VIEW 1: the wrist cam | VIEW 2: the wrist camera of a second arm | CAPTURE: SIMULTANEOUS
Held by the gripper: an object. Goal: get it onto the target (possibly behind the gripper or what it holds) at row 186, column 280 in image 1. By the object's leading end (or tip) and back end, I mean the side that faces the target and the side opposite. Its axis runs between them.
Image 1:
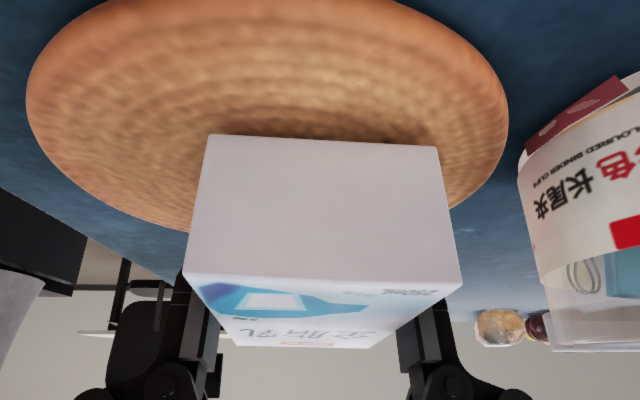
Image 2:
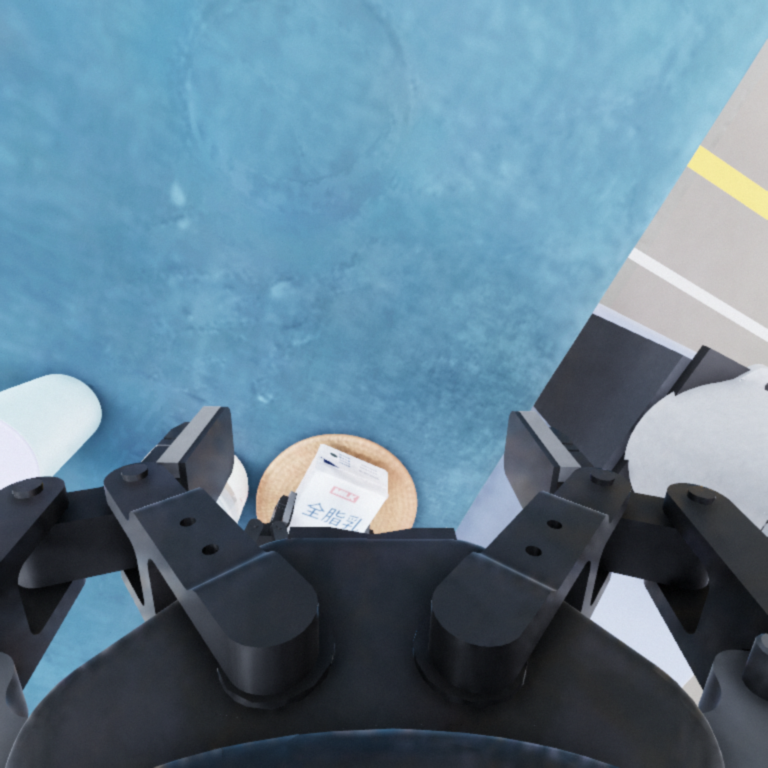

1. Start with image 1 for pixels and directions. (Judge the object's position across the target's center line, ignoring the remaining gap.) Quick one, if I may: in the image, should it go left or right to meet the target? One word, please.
left

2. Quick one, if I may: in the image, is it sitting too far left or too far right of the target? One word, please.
right

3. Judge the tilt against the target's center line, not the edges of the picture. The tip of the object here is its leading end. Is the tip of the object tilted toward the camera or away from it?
away

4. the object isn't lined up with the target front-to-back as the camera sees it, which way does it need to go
forward, toward the camera

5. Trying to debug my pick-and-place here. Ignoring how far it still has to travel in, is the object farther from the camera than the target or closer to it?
Farther
